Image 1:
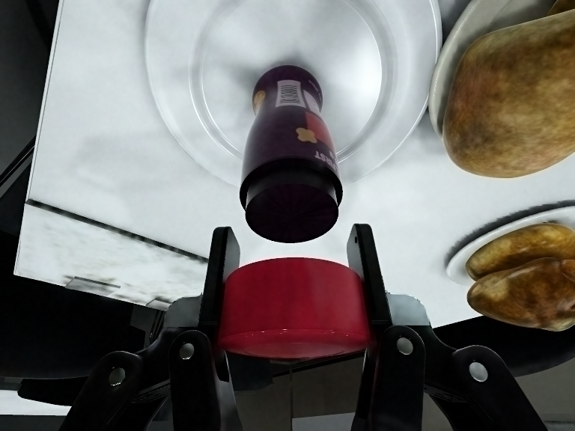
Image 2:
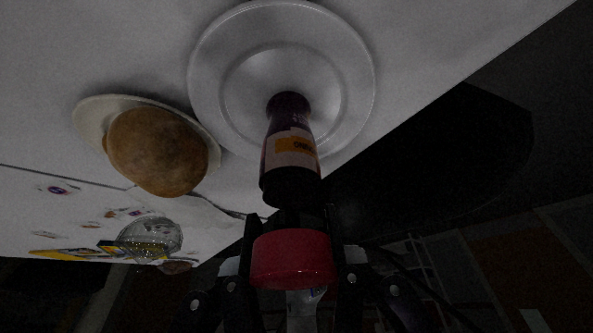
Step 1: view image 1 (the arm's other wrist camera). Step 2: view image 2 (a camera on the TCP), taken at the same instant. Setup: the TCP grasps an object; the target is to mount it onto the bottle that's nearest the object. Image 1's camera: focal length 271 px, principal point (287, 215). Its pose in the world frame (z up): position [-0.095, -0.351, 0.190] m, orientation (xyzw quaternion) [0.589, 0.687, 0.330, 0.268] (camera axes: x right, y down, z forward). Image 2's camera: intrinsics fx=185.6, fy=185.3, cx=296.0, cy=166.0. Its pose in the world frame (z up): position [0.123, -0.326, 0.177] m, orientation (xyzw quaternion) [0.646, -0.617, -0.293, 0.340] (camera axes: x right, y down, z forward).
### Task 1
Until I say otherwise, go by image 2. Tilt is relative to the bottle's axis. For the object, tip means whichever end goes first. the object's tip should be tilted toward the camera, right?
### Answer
yes
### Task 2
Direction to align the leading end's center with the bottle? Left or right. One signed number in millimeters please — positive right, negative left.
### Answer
-1
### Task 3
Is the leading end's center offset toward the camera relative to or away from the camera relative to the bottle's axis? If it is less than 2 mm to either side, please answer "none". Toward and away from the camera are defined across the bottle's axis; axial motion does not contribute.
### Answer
none
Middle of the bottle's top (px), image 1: (291, 217)
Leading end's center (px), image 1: (293, 285)
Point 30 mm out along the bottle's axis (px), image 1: (294, 278)
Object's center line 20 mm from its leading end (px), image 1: (294, 343)
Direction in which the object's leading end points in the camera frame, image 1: [0.00, -0.83, 0.56]
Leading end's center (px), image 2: (292, 244)
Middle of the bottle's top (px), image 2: (290, 198)
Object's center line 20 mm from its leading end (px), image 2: (293, 280)
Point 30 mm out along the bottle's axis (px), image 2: (291, 239)
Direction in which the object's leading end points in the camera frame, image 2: [-0.05, -0.74, 0.67]
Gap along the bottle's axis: 33 mm
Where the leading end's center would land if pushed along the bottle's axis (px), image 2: (291, 198)
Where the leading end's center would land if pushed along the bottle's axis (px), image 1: (290, 217)
